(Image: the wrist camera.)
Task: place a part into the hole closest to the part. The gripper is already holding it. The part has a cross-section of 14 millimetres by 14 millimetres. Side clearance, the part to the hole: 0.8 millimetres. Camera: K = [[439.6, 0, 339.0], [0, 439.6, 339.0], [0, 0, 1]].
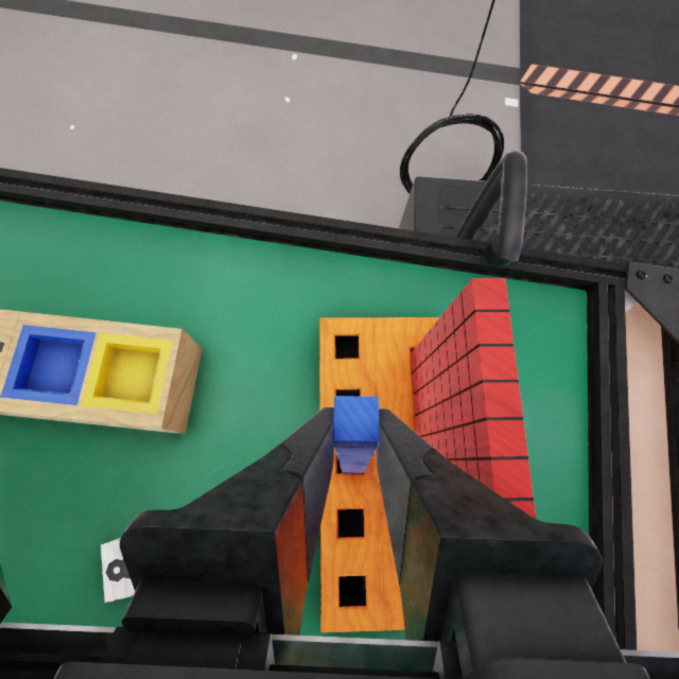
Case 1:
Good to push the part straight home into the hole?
No. Tilt the part's rear end 4° right and 5° toward the bottom of the picture, pivoting on its leading end. Roll it 2° counterclockwise, as seen from its rear end. Move the part 2.1 mm left. Then guide it straight in.
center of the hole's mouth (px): (349, 460)
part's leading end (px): (353, 460)
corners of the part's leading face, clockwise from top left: (342, 448), (365, 449), (365, 473), (341, 472)
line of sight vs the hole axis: 4°
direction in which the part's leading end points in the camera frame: [0.02, 0.35, 0.94]
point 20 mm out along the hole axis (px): (351, 459)
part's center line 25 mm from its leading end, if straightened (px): (356, 460)
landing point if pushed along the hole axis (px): (353, 460)
